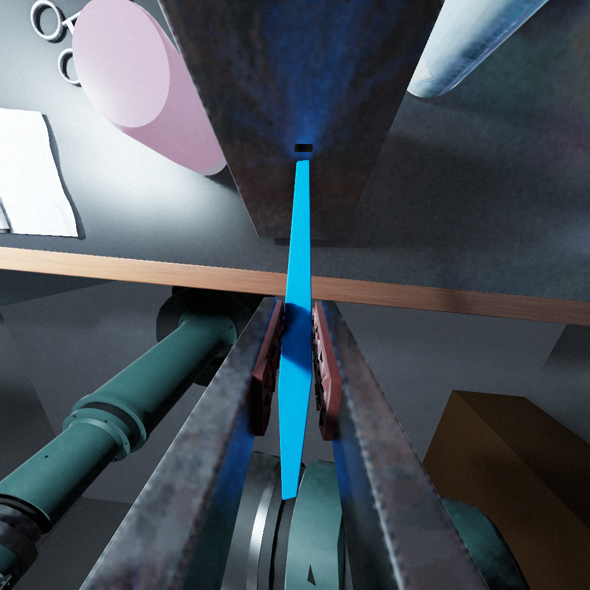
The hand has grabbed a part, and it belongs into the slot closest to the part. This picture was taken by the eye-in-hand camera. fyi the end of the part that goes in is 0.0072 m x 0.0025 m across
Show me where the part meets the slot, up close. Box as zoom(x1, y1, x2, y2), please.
zoom(260, 130, 370, 240)
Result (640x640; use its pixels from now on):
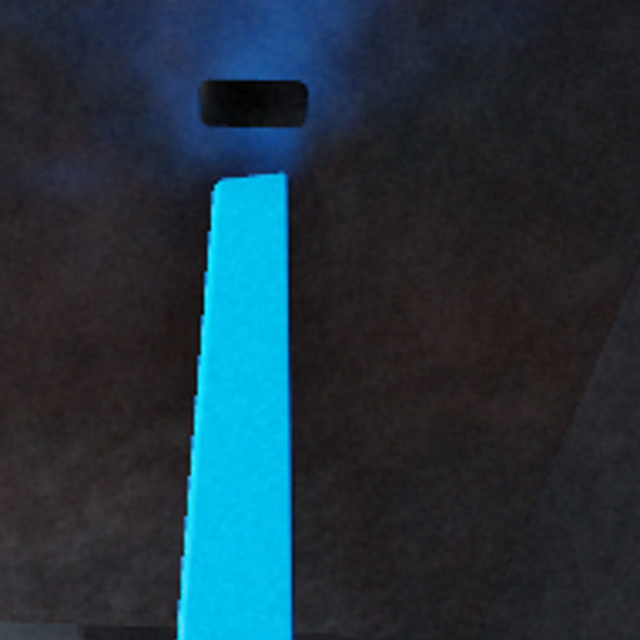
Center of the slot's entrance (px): (252, 104)
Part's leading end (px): (252, 182)
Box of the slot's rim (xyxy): [198, 78, 308, 128]
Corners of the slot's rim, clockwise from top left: (198, 78), (308, 80), (305, 128), (199, 126)
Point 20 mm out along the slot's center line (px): (238, 324)
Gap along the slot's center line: 2 mm
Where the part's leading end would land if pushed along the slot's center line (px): (253, 166)

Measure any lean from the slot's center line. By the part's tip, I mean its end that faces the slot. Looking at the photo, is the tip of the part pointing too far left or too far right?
It's pointing too far left.

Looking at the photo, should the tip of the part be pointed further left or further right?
It should be pointed further right.

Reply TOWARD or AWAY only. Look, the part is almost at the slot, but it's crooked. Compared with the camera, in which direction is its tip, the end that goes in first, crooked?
TOWARD

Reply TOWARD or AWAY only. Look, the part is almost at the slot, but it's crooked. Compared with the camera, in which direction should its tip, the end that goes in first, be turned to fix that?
AWAY

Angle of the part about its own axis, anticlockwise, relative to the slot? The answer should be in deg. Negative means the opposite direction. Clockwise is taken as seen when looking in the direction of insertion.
-3

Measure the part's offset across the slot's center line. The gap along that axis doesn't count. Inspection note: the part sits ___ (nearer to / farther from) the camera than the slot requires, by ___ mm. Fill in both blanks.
Farther from, 5 mm

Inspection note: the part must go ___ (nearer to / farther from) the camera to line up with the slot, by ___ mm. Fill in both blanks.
Nearer to, 5 mm
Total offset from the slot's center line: 5 mm
